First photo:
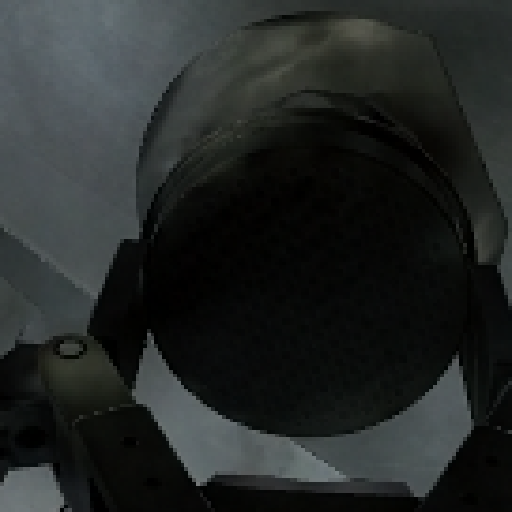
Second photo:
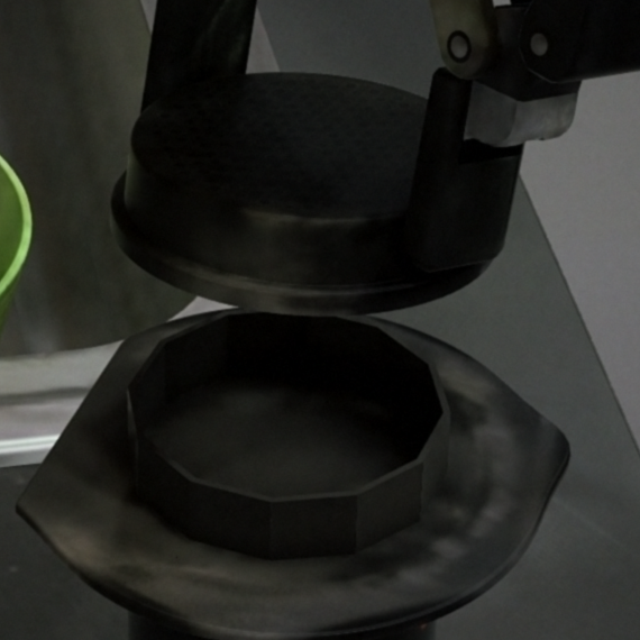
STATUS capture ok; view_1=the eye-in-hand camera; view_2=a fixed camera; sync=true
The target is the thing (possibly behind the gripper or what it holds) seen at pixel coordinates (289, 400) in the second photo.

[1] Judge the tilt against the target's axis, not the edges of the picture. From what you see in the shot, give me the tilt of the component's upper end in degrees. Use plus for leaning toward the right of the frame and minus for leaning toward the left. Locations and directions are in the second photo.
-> 2°
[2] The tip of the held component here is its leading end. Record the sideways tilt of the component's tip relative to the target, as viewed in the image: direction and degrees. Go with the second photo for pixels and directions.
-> Left, 2°
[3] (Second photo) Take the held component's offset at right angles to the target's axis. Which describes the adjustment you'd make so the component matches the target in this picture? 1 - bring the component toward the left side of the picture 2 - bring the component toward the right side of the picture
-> 1
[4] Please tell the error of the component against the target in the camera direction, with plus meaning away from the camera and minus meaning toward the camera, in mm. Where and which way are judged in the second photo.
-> +3.3 mm
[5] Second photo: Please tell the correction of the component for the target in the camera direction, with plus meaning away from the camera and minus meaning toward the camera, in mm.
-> -3.3 mm
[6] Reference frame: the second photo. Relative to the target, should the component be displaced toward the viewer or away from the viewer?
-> Toward the viewer
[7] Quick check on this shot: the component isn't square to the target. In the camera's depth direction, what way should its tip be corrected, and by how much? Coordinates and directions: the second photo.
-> Away from the camera, 9°
